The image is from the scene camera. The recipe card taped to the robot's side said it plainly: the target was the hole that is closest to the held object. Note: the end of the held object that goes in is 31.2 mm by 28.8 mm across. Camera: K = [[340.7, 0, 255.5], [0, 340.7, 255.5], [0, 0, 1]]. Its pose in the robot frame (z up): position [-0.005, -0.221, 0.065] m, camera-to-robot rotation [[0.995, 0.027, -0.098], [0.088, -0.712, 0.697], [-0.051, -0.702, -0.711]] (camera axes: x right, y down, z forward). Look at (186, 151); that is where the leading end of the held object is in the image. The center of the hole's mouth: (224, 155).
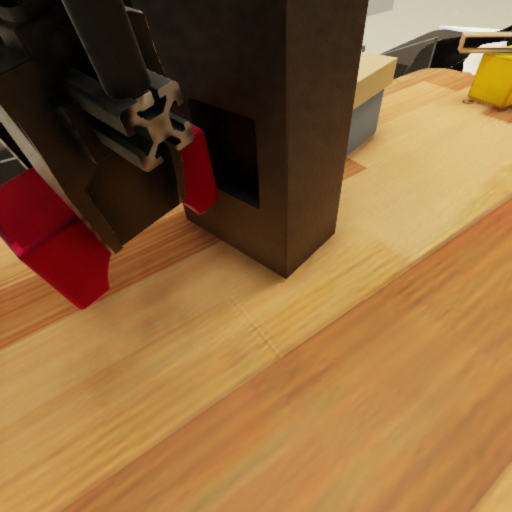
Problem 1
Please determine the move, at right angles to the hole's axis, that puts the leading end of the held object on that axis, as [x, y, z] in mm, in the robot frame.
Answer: [11.8, -8.8, 1.1]
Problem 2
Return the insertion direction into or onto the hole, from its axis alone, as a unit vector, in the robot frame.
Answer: [0.60, 0.80, 0.00]
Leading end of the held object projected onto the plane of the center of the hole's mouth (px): (196, 145)
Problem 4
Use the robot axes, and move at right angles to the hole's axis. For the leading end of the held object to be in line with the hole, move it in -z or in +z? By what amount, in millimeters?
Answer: 1.1 mm +z
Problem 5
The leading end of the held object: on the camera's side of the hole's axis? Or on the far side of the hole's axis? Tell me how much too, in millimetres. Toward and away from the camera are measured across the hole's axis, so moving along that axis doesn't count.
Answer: 12.9 mm to the far side
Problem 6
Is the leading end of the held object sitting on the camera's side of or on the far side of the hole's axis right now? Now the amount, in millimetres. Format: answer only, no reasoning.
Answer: 12.9 mm to the far side
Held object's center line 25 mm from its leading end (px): (129, 191)
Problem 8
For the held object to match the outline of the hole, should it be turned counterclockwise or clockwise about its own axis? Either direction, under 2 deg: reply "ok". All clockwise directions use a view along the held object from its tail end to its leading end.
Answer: Counterclockwise
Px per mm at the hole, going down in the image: 3.1
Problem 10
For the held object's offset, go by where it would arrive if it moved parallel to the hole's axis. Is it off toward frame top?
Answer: Yes
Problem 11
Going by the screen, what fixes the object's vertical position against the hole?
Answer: Bring it lower
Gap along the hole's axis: 5.1 mm
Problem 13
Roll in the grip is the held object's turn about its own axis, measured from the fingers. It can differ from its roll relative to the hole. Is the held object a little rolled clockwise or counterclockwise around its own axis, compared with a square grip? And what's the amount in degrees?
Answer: 2 deg clockwise
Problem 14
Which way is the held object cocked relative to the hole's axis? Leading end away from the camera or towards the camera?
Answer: Towards
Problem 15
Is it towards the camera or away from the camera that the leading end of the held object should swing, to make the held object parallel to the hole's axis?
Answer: Away
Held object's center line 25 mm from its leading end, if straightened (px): (125, 183)
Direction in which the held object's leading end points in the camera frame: [0.67, -0.64, 0.38]
